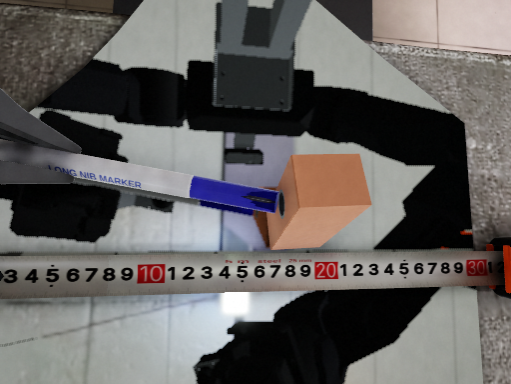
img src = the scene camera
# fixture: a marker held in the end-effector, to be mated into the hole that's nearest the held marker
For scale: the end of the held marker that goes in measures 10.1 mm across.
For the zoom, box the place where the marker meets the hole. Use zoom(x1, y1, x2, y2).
zoom(170, 150, 290, 270)
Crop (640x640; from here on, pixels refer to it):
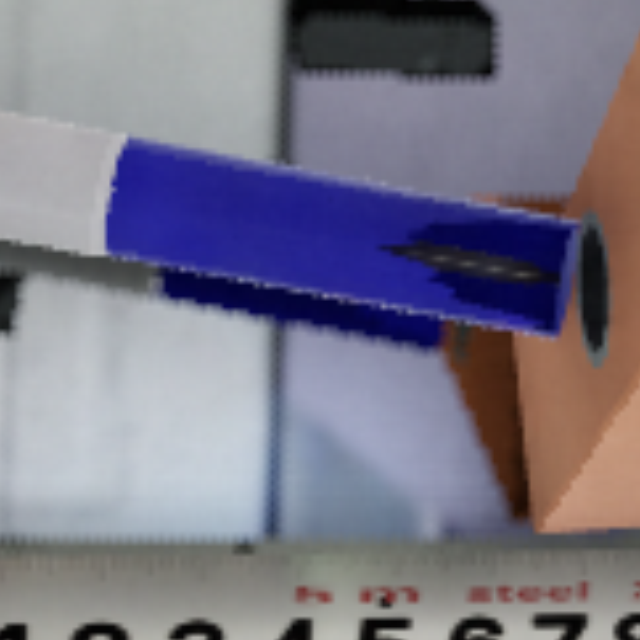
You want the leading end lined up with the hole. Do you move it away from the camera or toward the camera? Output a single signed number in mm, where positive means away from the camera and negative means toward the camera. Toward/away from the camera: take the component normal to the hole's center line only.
+1.5
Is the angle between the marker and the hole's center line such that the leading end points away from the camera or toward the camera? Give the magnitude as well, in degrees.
Toward, 5°
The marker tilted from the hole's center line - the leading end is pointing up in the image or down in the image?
Down
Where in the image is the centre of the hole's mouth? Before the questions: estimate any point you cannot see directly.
(592, 288)
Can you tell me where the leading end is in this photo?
(566, 279)
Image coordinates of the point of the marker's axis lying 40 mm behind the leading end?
(99, 192)
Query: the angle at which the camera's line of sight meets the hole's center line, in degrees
78°
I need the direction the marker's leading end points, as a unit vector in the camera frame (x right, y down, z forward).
[0.98, 0.18, 0.04]
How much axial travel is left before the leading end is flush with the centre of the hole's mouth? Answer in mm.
2.6 mm
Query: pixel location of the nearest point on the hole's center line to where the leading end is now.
(563, 289)
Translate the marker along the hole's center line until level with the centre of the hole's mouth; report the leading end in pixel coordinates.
(596, 278)
